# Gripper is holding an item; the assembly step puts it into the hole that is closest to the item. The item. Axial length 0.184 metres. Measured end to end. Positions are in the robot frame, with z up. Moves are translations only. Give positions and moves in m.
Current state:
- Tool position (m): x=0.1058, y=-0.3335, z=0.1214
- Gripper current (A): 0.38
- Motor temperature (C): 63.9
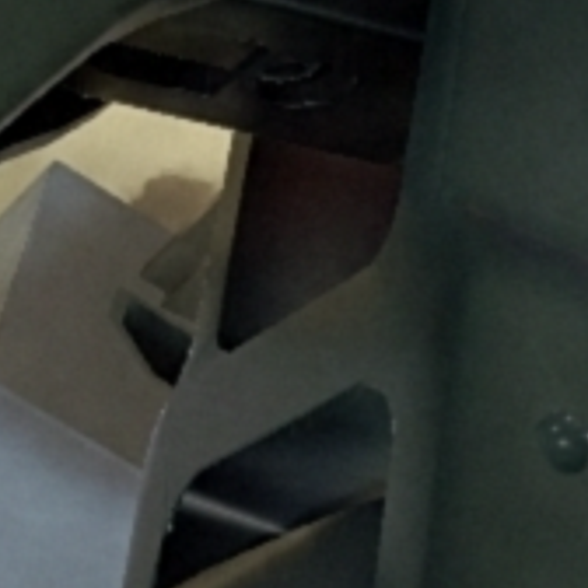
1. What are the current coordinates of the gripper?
x=0.1058, y=-0.3335, z=0.1214
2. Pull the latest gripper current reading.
0.38 A
